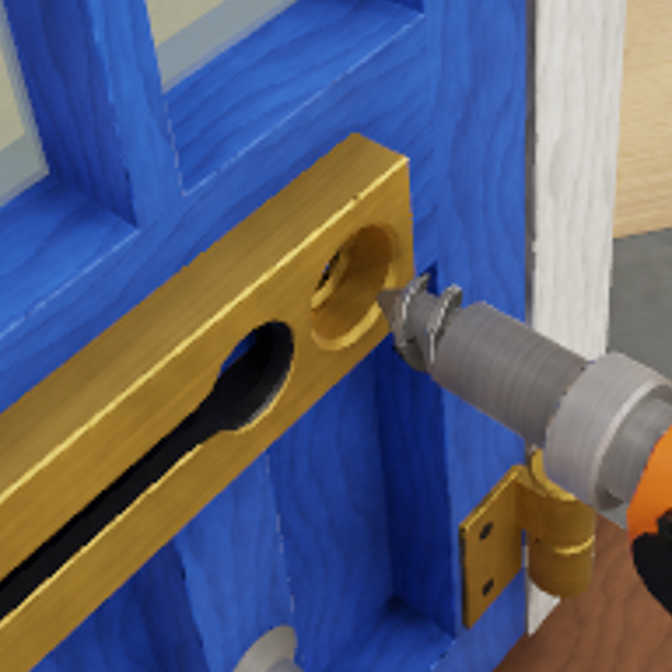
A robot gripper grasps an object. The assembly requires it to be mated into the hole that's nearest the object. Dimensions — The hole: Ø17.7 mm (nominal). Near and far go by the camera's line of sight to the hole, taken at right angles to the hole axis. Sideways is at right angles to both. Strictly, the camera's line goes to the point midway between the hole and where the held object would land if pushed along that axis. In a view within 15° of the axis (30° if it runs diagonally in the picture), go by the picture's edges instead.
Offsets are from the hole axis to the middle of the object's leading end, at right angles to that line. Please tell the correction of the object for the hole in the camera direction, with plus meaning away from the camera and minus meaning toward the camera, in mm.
+4.3 mm
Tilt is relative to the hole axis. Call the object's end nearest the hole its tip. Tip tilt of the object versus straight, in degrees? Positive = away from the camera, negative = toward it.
+3°
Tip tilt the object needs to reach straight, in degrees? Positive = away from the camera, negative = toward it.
-3°
